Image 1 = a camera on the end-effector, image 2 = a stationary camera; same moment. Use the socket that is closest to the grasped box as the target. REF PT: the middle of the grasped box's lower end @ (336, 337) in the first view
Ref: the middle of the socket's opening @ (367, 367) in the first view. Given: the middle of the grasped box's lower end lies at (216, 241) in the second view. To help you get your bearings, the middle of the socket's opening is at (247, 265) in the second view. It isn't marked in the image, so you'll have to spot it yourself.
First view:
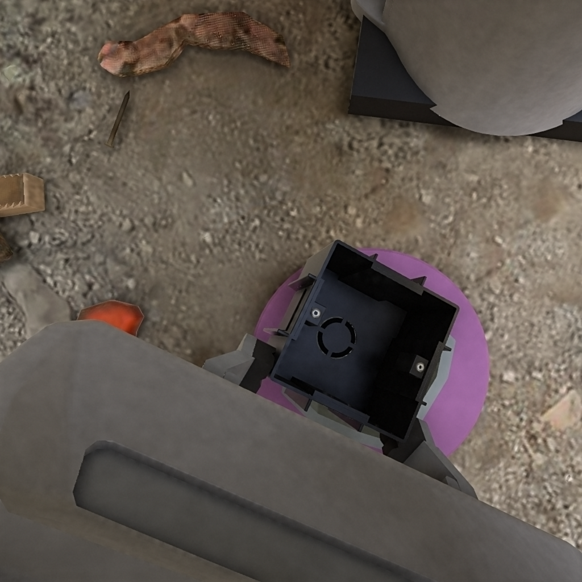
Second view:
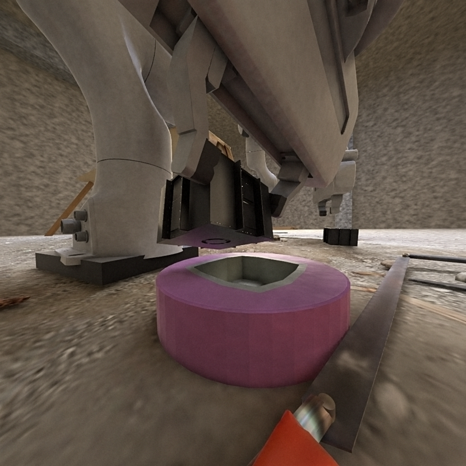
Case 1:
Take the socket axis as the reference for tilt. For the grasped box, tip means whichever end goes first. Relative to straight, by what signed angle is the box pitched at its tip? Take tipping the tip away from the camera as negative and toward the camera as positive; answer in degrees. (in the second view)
+16°
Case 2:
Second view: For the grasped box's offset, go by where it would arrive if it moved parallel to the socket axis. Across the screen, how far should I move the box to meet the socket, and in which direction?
24.6 mm to the right
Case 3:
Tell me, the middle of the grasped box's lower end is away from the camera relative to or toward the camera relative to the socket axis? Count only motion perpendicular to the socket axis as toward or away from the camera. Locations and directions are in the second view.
Toward
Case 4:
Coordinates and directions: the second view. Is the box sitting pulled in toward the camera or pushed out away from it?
Pulled in toward the camera, 13.1 mm.
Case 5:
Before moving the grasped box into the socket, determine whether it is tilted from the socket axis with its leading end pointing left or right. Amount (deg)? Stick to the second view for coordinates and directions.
Right, 1°
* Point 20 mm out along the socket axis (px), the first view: (372, 374)
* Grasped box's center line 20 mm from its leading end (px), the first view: (349, 338)
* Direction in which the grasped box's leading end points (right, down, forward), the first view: [-0.20, 0.09, 0.98]
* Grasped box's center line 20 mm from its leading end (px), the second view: (215, 216)
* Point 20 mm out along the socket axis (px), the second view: (246, 242)
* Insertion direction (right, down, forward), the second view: [0.02, 1.00, 0.03]
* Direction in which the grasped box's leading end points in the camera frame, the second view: [0.04, 0.97, -0.24]
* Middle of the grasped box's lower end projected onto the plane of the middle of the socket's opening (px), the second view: (216, 270)
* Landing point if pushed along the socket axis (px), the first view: (333, 332)
